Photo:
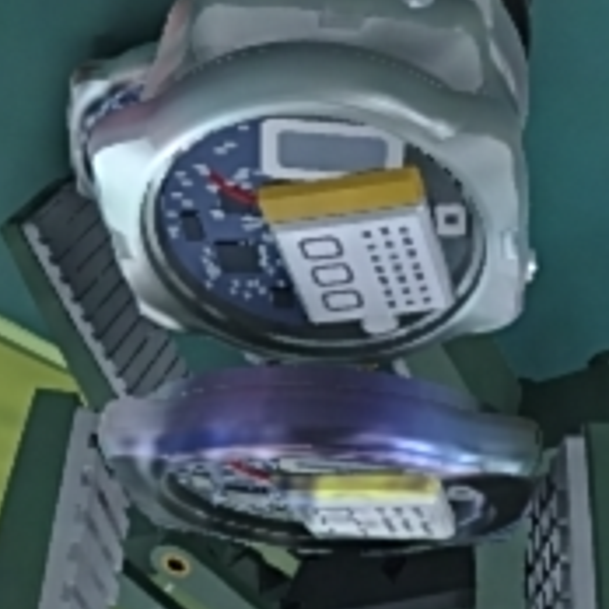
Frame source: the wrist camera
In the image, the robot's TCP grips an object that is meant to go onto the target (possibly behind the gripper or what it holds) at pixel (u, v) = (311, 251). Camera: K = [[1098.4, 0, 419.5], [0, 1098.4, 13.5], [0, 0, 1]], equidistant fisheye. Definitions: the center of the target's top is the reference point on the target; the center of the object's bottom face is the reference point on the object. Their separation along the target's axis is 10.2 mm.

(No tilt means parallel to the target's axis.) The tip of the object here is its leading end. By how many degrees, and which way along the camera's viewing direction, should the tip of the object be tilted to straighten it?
15° away from the camera
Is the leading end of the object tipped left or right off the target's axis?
left
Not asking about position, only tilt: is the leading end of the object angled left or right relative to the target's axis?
left
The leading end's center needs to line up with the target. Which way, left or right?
left
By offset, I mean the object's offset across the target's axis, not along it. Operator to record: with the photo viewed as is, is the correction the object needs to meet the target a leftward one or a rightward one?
Leftward
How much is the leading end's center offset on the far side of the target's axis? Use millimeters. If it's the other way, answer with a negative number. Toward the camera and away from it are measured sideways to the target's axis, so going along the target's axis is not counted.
19.3
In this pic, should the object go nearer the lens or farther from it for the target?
Nearer
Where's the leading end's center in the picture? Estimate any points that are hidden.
(327,433)
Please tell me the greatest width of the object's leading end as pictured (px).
378
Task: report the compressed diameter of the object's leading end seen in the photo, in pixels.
126
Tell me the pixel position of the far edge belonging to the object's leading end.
(317,486)
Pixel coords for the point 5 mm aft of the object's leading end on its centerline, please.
(325,474)
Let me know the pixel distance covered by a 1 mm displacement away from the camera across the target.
6.4
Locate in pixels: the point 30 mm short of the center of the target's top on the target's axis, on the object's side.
(281,488)
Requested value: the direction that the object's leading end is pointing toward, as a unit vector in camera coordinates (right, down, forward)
[0.02, -0.75, 0.67]
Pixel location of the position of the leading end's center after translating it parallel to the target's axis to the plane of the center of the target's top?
(334,364)
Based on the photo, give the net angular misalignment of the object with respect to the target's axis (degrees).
15
